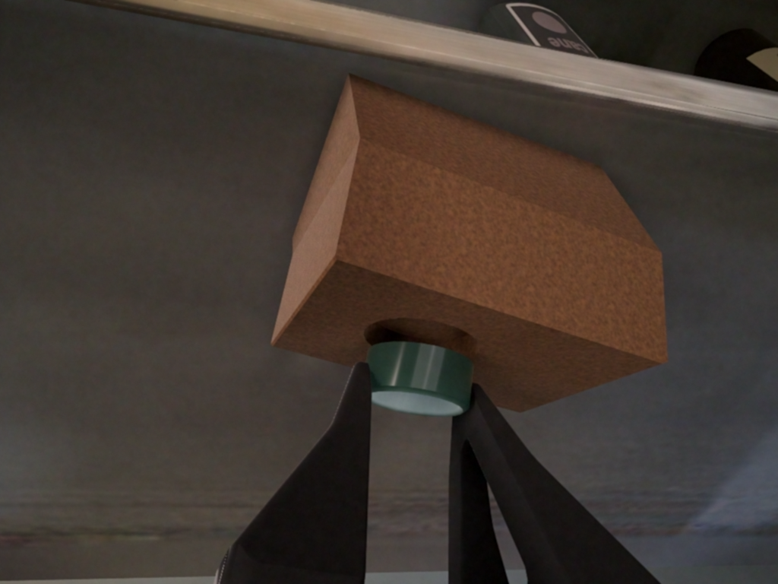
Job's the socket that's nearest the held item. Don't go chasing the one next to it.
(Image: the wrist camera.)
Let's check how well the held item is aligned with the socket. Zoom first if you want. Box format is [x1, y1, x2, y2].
[340, 250, 530, 440]
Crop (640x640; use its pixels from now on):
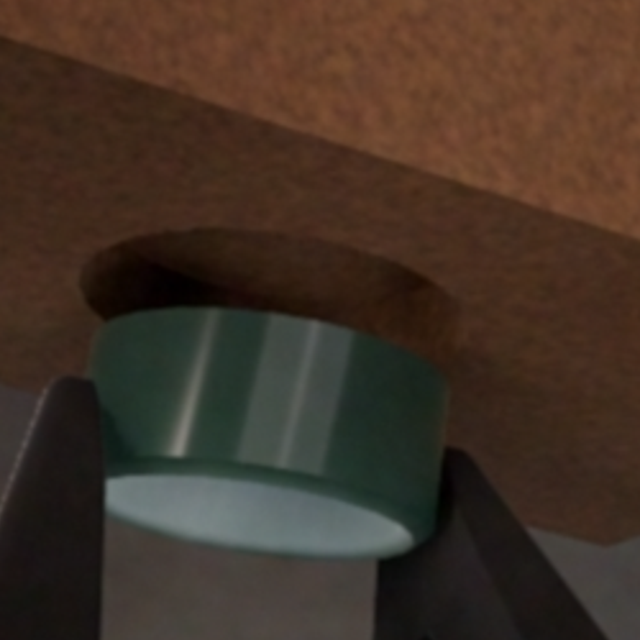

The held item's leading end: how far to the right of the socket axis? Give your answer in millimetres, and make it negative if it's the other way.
+0.4

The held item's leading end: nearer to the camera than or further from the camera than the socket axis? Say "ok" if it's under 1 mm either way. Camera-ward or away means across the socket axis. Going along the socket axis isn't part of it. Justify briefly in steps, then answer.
Leading end at [268, 368], socket at [271, 311]
Gap along the axis ≈ 2.7 mm
Pushed straight in, it lands at [273, 336]
Its miss has a component of 24.8 px further from the camera
Scale that way ≈ 4.73 px/mm
Offset = 24.8 / 4.73 = 5.2 mm
Final answer: further

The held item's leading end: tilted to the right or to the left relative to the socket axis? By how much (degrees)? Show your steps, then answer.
Leading end at [268, 368]
10 mm back along its center line: [251, 494]
If it were straight, that would be at [252, 492]
The difference has a component of 0.8 px to the left
At about 13.25 px/mm, that's 0.8 / 13.25 = 0.1 mm
Its rear end leans asin(0.1 / 10) = 1° that way, so its leading end points to the right
Final answer: 1 degree right

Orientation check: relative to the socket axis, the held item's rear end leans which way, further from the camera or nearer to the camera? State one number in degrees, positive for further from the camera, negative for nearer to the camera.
+4

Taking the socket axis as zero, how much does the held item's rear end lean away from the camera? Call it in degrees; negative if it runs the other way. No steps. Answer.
+4

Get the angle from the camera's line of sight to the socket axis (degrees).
68
